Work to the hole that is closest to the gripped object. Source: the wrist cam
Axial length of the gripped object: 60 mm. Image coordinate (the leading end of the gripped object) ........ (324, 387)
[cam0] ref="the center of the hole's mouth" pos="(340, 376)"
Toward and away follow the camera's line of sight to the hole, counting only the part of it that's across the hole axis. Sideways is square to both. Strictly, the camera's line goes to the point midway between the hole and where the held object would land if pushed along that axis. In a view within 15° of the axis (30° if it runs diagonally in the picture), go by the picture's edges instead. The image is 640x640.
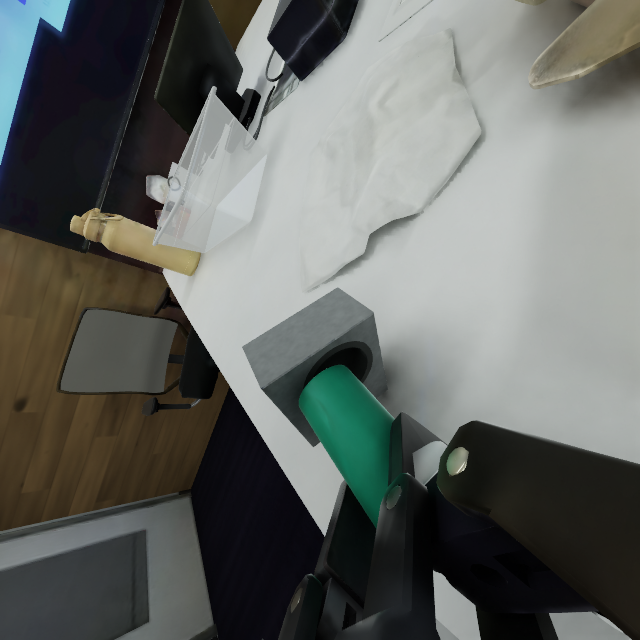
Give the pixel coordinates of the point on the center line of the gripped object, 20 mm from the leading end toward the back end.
(349, 420)
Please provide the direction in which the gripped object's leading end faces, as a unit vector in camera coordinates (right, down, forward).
[-0.55, -0.55, 0.62]
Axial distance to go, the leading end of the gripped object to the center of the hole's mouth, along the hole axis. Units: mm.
2.3 mm
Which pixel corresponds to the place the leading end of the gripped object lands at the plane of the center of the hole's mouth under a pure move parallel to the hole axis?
(322, 384)
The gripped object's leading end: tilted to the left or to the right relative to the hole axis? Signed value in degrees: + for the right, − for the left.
-1
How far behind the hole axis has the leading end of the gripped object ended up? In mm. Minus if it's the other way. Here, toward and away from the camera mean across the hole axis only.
-5.2
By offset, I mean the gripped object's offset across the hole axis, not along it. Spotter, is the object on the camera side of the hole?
Yes
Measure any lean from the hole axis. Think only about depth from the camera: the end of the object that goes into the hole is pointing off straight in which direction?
Toward the camera
